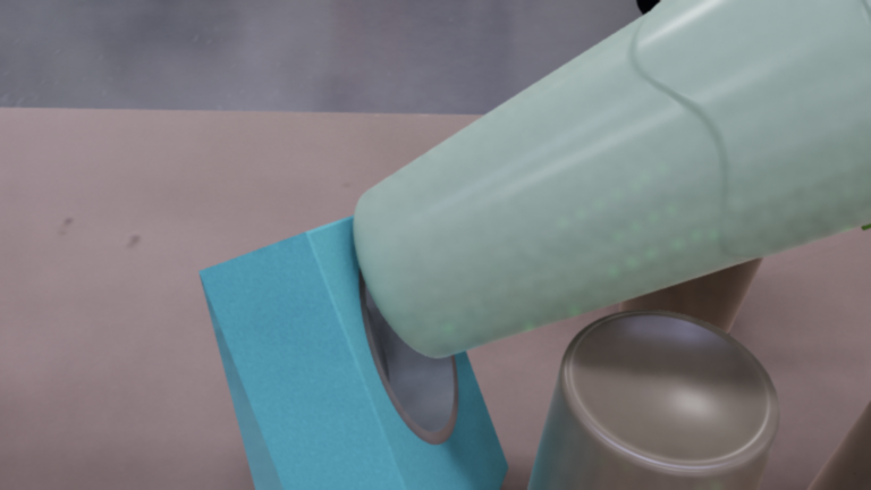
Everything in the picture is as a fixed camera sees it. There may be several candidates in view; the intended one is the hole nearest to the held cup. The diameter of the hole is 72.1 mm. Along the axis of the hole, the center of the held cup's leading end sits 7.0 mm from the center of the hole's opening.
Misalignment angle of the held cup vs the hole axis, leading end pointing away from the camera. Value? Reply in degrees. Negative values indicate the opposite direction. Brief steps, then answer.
If it were straight, the held cup would be seen about 70° from end-on
It's seen about 64° from end-on
Its back end leans 70 - 64 = 6° nearer to the camera, so its leading end points further from the camera
Answer: 6
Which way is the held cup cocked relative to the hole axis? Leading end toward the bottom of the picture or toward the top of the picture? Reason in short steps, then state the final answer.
Leading end at (407, 272)
50 mm back along its center line: (527, 217)
If it were straight, that would be at (536, 229)
The difference has a component of 13.9 px toward the top of the picture
At about 2.92 px/mm, that's 13.9 / 2.92 = 4.8 mm
Its back end leans asin(4.8 / 50) = 6° that way, so its leading end points toward the bottom of the picture
Answer: down
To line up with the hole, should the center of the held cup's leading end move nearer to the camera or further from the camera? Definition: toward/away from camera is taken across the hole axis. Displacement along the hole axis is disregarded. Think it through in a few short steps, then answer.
Leading end at (407, 272), hole at (413, 335)
Gap along the axis ≈ 7.0 mm
Pushed straight in, it lands at (390, 278)
Its miss has a component of 5.3 px nearer to the camera
Scale that way ≈ 0.99 px/mm
Offset = 5.3 / 0.99 = 5.4 mm
Answer: further
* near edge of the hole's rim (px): (376, 351)
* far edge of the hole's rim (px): (442, 322)
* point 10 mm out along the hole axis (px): (437, 327)
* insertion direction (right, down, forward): [-0.90, 0.31, 0.30]
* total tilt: 8 deg
